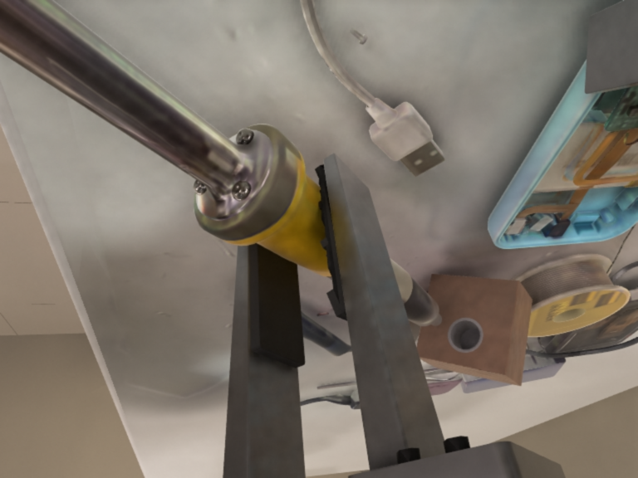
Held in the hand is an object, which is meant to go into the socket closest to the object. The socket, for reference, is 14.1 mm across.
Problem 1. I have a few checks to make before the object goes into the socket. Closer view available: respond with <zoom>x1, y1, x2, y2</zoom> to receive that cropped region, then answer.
<zoom>390, 280, 500, 390</zoom>
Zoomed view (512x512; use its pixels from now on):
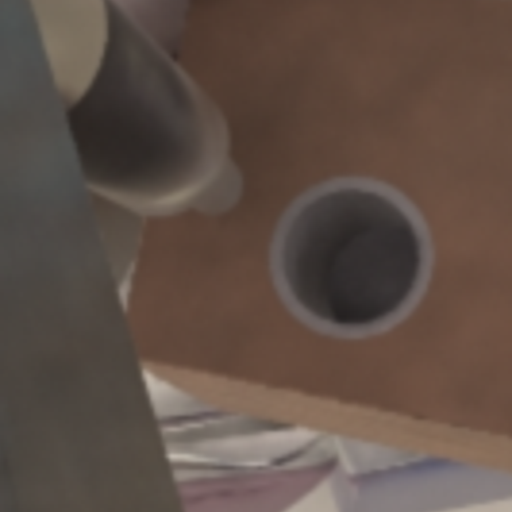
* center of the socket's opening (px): [349, 256]
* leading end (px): [214, 185]
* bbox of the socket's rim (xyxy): [282, 189, 419, 324]
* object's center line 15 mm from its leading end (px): [153, 142]
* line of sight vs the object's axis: 26°
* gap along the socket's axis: 1.8 cm
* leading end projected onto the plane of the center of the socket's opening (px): [275, 230]
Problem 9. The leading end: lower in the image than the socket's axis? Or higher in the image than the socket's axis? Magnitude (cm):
0.4 cm higher
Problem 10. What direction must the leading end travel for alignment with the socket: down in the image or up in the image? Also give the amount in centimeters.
0.4 cm down
